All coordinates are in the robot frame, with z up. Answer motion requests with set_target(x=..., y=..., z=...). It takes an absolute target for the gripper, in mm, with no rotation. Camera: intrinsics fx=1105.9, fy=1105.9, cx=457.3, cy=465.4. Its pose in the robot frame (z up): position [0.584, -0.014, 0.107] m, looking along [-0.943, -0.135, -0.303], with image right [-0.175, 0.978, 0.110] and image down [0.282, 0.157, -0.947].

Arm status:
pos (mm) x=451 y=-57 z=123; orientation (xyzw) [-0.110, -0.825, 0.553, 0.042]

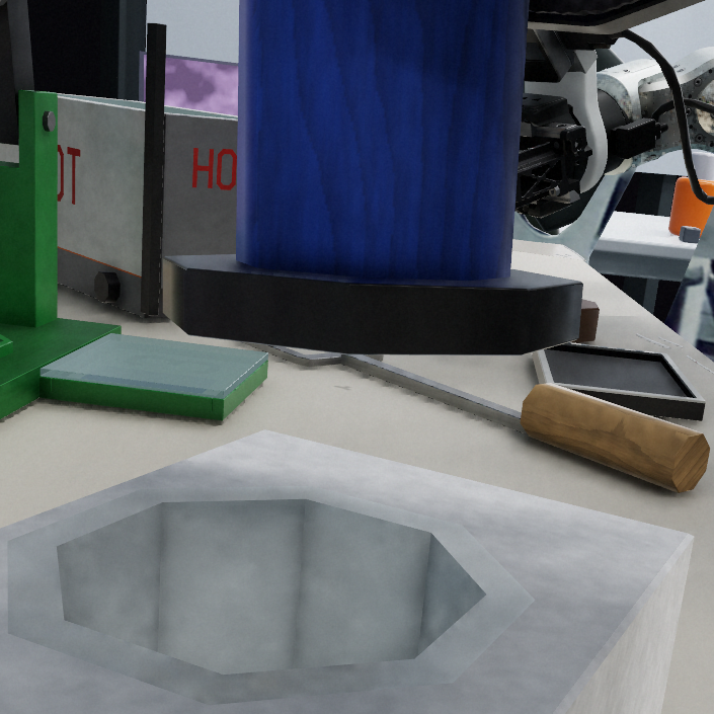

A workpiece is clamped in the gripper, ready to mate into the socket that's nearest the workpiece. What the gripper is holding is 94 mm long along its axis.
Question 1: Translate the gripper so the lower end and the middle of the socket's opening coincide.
set_target(x=459, y=-65, z=93)

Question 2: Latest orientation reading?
[-0.110, -0.825, 0.553, 0.042]
